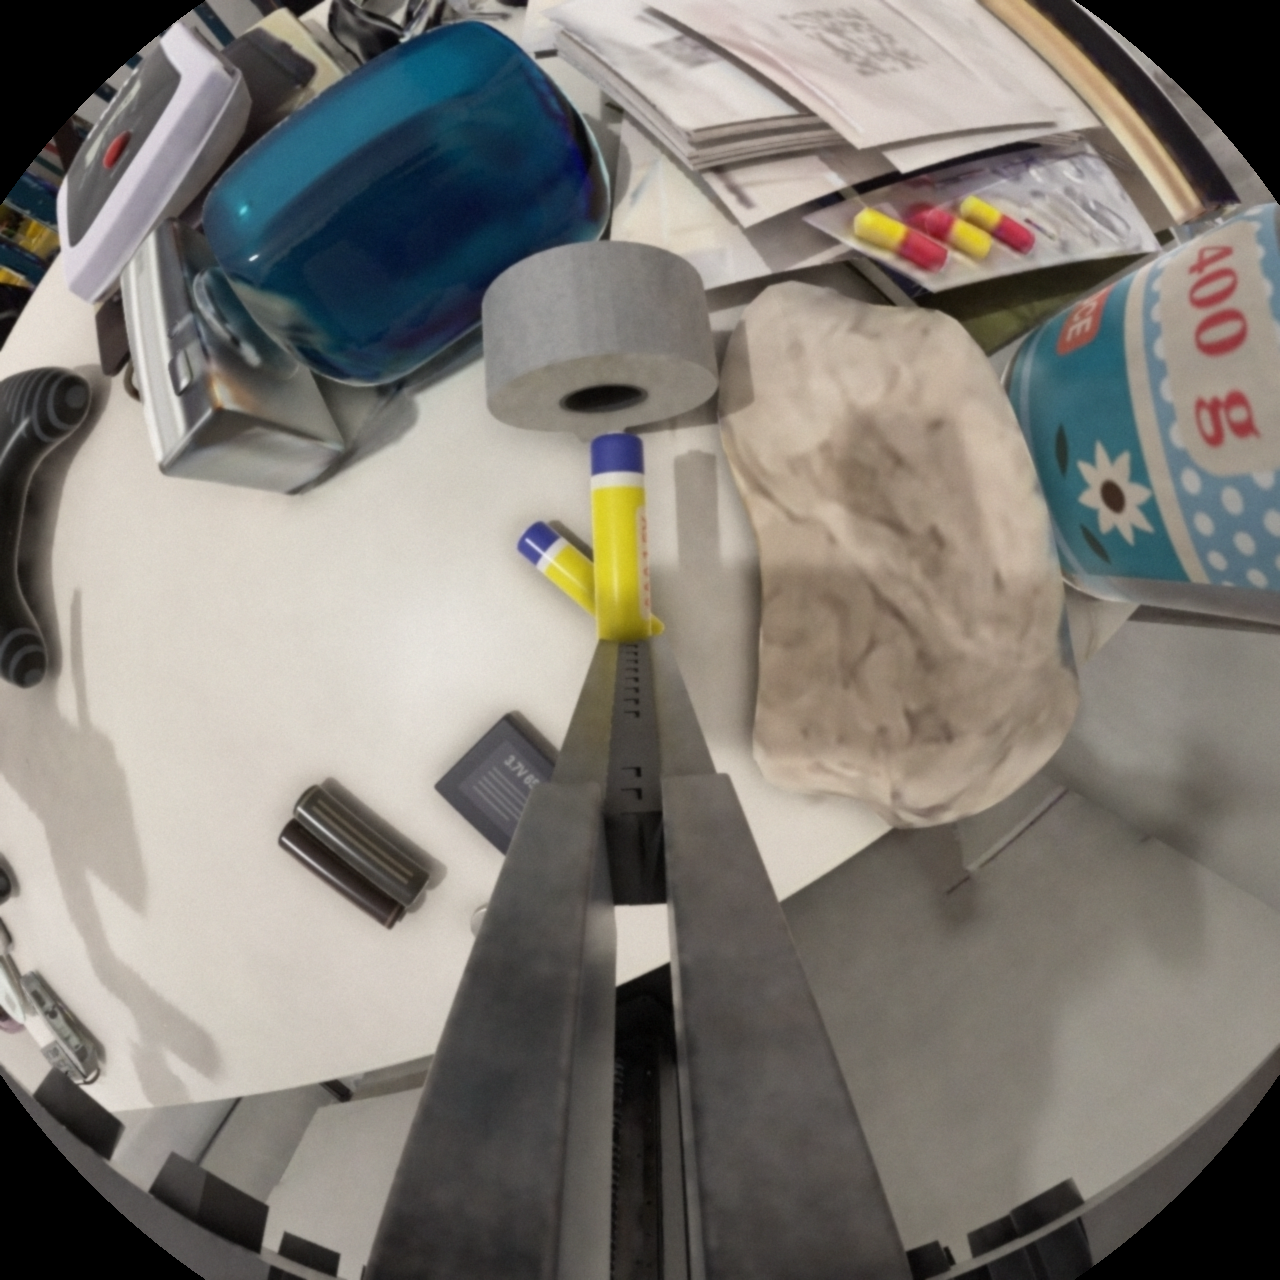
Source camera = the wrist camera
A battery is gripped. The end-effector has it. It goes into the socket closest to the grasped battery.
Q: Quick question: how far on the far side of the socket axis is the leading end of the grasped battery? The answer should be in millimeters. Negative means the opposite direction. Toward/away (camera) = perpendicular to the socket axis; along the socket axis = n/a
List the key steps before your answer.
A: Leading end at [616, 432], socket at [603, 399]
Gap along the axis ≈ 9.0 mm
Pushed straight in, it lands at [611, 390]
Its miss has a component of 8.7 px to the near side
Scale that way ≈ 1.63 px/mm
Offset = 8.7 / 1.63 = 5.3 mm
So: -5.3

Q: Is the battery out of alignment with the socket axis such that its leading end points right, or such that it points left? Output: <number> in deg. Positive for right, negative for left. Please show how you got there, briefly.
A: Leading end at [616, 432]
30 mm back along its center line: [622, 587]
If it were straight, that would be at [633, 586]
The difference has a component of 11.2 px left
At about 5.29 px/mm, that's 11.2 / 5.29 = 2.1 mm
Its rear end leans asin(2.1 / 30) = 4° that way, so its leading end points right
So: 4

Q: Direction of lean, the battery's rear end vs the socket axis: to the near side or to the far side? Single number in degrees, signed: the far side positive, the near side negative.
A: 0

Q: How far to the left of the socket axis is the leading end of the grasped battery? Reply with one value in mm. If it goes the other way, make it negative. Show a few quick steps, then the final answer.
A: Leading end at [616, 432], socket at [603, 399]
Gap along the axis ≈ 9.0 mm
Pushed straight in, it lands at [611, 390]
Its miss has a component of 9.2 px right
Scale that way ≈ 5.02 px/mm
Offset = 9.2 / 5.02 = 1.8 mm
So: -1.8
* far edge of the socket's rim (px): [605, 411]
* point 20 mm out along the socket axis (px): [613, 493]
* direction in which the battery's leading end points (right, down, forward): [-0.04, -0.99, -0.11]
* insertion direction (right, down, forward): [-0.11, -0.99, -0.12]
